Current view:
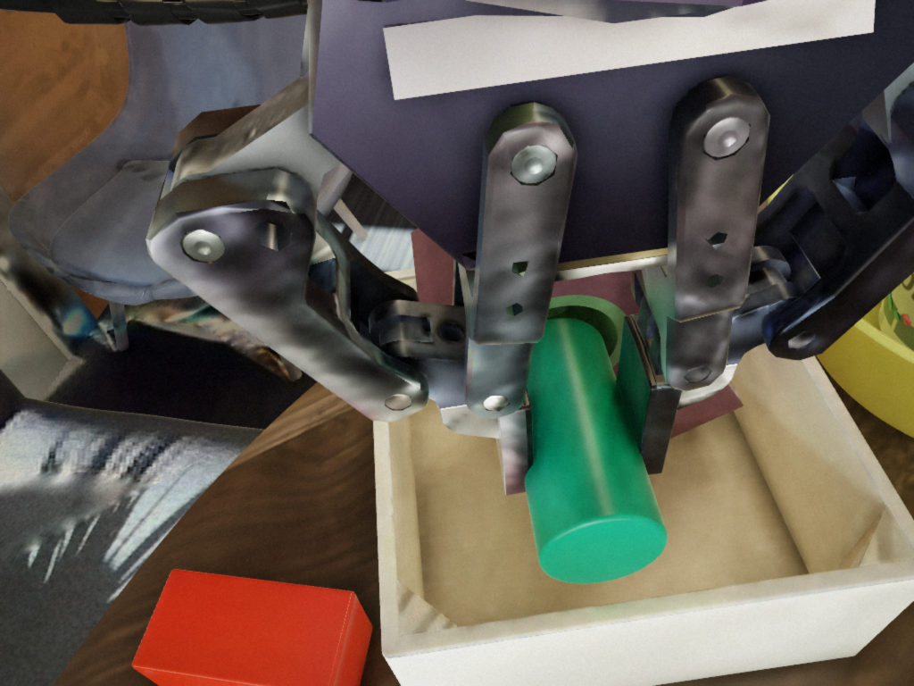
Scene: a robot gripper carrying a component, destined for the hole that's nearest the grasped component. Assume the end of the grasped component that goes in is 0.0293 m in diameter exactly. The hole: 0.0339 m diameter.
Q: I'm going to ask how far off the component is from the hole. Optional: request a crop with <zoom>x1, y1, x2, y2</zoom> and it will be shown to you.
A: <zoom>370, 260, 750, 640</zoom>
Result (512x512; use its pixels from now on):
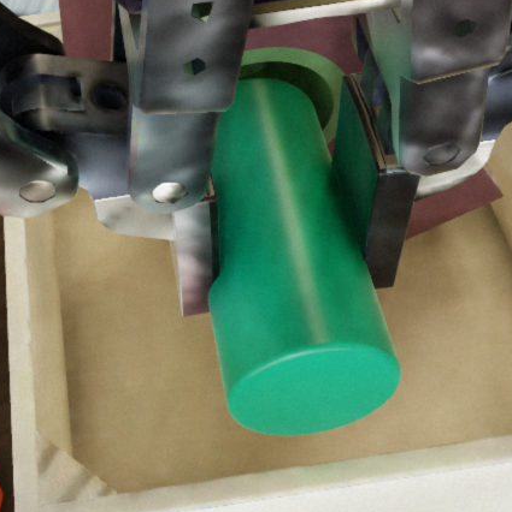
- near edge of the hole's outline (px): (239, 65)
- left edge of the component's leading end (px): (179, 145)
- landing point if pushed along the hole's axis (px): (244, 121)
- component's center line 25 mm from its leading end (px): (273, 220)
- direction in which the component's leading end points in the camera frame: [-0.10, -0.70, 0.71]
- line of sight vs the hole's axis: 50.8°
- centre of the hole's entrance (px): (253, 118)
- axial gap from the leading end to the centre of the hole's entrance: 1.6 mm
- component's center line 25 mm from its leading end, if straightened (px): (273, 225)
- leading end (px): (246, 126)
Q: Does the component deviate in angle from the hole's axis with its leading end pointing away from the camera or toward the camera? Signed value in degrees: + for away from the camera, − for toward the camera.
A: 3.6
